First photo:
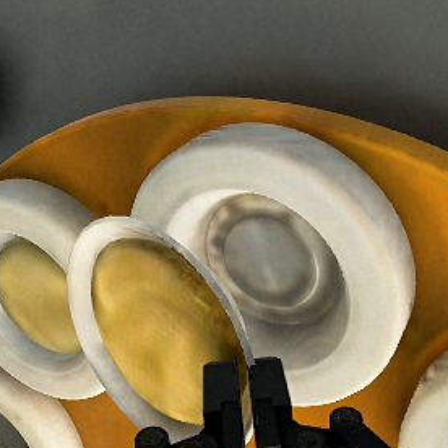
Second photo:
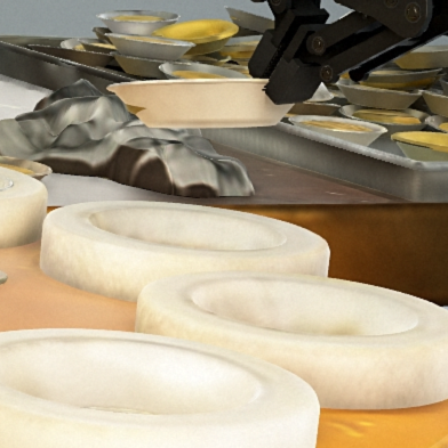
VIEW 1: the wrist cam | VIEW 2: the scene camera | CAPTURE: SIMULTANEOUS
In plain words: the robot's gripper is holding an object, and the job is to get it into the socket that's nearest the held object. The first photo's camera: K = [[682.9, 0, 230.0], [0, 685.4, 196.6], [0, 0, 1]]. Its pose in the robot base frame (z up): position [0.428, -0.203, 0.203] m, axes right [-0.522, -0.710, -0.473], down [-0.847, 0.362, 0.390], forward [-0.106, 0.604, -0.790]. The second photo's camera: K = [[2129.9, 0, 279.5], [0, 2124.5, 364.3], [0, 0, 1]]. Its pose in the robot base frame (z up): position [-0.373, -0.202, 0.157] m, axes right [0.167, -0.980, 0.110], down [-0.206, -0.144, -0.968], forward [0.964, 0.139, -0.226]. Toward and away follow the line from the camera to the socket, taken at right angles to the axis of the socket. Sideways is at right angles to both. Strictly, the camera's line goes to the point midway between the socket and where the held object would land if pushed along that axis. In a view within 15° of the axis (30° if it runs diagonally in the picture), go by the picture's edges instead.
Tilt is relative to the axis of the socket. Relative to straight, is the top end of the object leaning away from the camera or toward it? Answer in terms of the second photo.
It leans 9 degrees away from the camera.

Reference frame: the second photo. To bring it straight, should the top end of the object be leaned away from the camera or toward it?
Lean it 9 degrees toward the camera.

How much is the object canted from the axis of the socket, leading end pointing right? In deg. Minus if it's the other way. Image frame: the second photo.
7

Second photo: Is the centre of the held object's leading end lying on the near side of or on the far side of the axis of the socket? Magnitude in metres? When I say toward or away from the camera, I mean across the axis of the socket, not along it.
0.0082 m to the far side

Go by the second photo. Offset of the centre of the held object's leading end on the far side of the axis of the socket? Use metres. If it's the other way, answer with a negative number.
0.0082
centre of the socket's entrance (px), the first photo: [251, 285]
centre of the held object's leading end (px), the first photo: [186, 319]
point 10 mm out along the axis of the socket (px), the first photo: [238, 300]
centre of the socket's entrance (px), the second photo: [187, 229]
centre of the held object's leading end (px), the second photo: [211, 125]
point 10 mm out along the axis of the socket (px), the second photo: [190, 202]
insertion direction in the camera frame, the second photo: [-0.11, 0.97, 0.23]
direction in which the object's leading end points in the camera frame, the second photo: [0.02, 1.00, 0.08]
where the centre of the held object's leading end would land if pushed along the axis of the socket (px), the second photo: [201, 227]
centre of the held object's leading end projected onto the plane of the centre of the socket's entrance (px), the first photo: [244, 260]
